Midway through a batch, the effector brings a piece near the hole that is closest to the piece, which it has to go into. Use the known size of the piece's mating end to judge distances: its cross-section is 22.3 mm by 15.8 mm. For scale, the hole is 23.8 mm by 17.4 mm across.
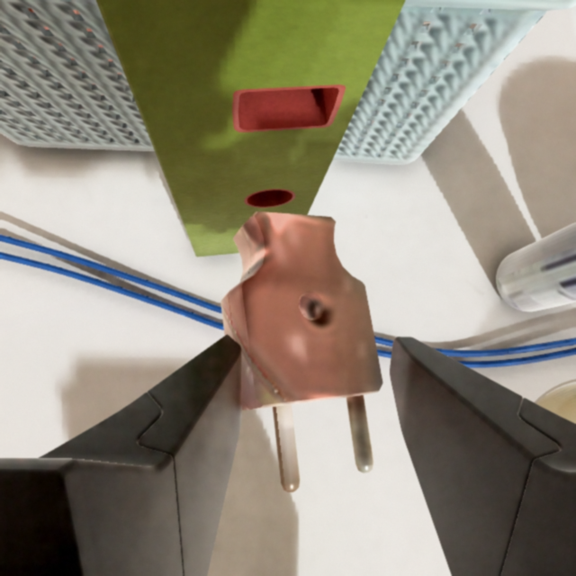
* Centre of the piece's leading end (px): (282, 224)
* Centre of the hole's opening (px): (286, 110)
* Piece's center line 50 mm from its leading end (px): (314, 437)
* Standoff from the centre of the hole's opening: 27.7 mm
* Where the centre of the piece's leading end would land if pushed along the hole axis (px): (269, 119)
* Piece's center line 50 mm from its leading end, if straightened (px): (309, 435)
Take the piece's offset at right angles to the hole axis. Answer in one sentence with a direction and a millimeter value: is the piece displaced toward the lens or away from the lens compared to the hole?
It is displaced 3.1 mm away from the lens.
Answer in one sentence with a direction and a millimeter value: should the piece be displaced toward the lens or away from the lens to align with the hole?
It should be displaced 3.1 mm toward the lens.
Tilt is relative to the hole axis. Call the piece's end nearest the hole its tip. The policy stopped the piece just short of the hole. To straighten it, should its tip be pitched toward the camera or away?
Its tip should be pitched toward the camera.
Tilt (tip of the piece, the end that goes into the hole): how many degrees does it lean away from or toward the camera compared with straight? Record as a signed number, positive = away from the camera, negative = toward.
7°
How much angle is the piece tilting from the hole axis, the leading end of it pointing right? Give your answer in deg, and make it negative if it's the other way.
-1
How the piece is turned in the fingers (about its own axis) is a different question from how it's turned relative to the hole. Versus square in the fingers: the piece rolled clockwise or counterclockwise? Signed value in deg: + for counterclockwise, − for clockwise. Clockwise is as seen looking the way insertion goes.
-23
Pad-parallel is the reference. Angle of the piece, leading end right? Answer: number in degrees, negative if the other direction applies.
-9
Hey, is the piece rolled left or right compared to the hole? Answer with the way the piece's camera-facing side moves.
Right
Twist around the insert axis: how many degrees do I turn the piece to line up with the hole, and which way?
20°, counterclockwise
